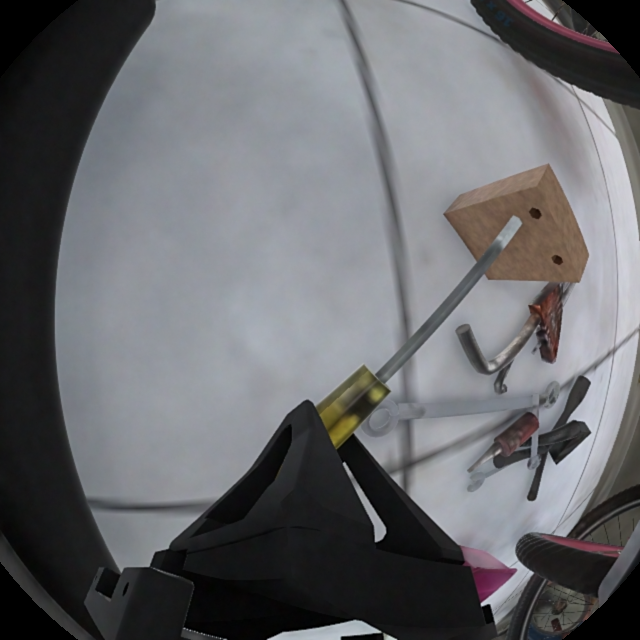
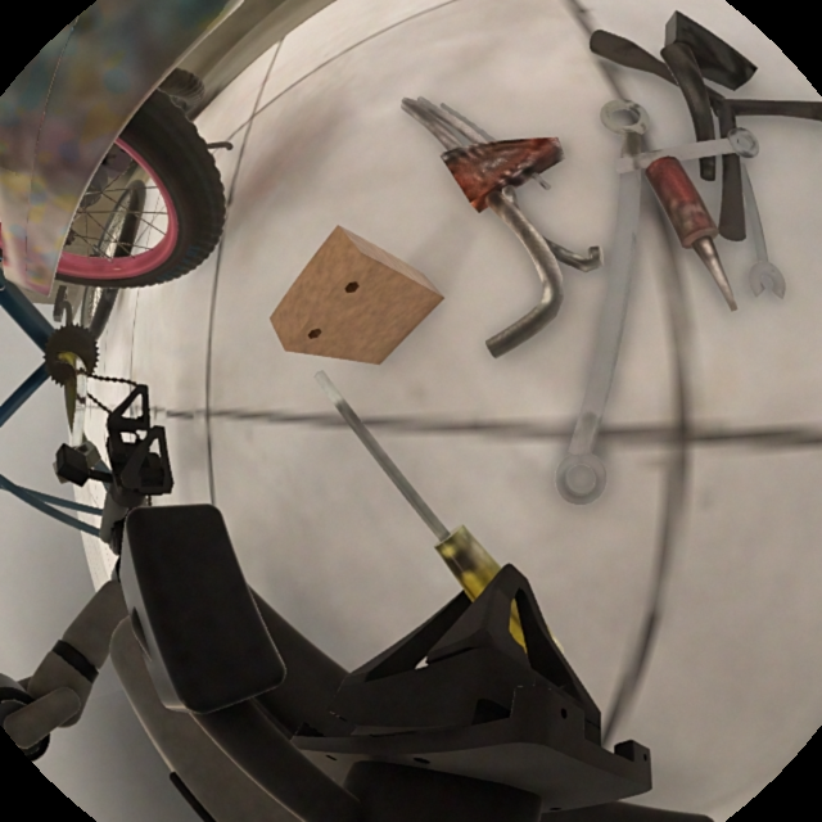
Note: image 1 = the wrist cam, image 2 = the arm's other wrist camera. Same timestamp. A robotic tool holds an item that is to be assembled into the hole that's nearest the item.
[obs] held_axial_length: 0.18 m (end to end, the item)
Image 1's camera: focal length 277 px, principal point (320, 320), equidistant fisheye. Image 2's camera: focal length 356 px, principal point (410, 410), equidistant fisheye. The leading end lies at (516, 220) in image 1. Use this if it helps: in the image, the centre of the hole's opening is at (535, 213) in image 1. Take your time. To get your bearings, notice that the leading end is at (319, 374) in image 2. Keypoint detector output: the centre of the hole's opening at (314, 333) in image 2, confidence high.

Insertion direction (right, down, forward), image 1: [0.68, -0.73, 0.06]
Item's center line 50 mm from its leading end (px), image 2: (378, 456)
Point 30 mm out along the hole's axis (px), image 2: (340, 378)
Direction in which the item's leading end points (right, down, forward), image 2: [-0.60, -0.77, 0.22]
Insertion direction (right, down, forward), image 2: [-0.53, -0.79, 0.32]
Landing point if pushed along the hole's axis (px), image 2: (303, 345)
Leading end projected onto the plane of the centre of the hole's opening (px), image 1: (529, 198)
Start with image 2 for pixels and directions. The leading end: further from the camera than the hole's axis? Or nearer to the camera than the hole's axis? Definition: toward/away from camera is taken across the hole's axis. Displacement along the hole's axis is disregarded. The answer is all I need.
Further
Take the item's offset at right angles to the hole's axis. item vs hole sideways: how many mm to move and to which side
8.0 mm, right
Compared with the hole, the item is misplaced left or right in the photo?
Left
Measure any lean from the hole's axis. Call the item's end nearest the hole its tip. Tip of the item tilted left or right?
Left
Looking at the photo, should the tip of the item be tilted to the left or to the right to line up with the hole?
To the right.
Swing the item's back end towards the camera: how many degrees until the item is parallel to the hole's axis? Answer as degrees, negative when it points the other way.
+5
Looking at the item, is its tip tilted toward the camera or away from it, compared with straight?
toward
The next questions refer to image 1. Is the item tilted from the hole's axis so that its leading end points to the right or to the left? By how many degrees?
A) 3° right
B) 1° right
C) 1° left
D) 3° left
A
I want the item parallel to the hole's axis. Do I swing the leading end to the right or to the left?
Left
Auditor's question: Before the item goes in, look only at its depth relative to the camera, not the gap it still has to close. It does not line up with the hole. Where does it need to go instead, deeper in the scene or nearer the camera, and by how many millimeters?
Deeper in the scene, 6.3 mm
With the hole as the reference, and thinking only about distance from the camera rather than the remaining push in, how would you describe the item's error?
Closer to the camera than the target
